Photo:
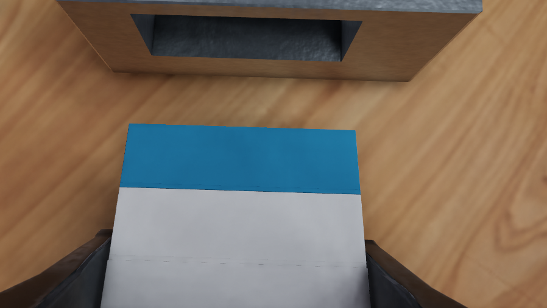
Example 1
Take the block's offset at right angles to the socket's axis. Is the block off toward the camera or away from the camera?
away from the camera
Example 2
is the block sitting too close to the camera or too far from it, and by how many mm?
too far from the camera, 4.2 mm
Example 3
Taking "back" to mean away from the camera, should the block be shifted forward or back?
forward
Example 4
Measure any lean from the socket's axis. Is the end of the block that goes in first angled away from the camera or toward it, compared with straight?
away
